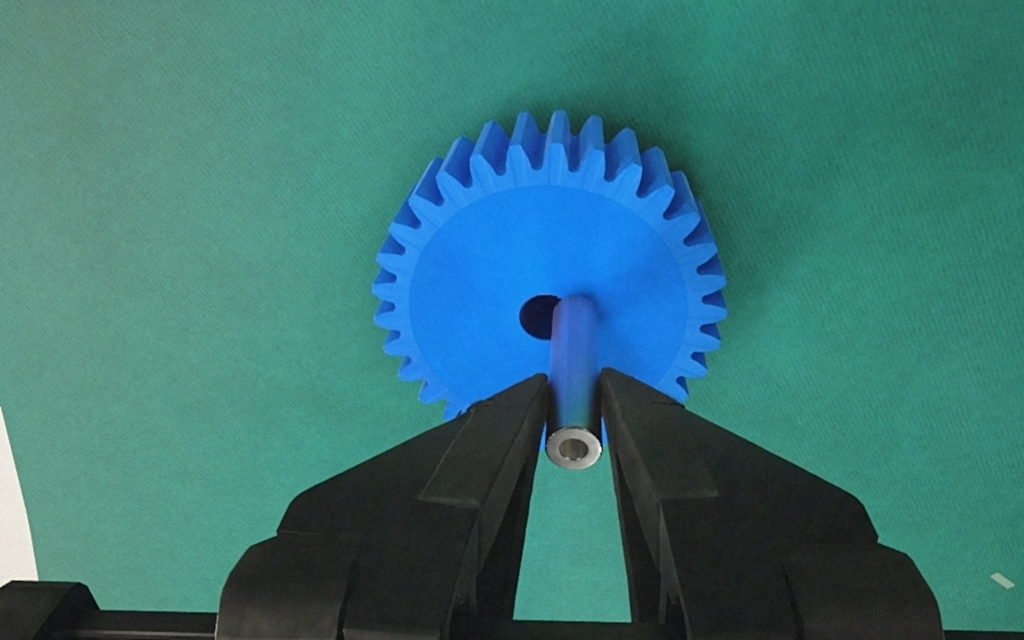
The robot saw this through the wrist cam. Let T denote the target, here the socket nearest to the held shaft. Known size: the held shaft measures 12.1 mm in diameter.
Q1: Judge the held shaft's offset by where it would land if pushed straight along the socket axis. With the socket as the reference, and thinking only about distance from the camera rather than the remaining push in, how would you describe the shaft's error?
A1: Closer to the camera than the target
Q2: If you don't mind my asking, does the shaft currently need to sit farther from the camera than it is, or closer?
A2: farther
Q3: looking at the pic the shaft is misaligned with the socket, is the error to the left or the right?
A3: to the right
